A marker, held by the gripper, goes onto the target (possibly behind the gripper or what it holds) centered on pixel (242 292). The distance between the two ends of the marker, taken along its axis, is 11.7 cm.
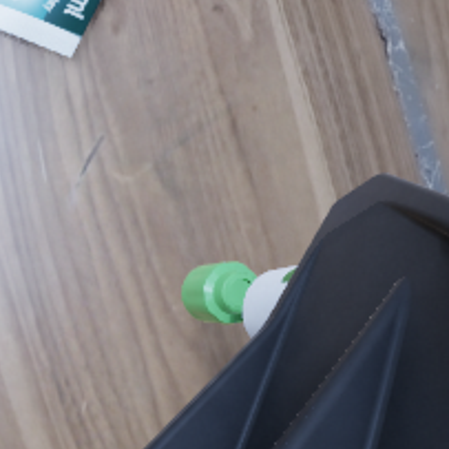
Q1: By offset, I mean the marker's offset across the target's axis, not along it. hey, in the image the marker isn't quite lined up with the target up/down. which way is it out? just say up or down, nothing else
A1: down
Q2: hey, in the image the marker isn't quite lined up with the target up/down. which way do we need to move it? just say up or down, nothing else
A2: up
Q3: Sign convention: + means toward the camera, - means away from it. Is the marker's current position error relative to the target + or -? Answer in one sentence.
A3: The error is +.
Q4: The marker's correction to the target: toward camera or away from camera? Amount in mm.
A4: Away from camera, 4 mm.
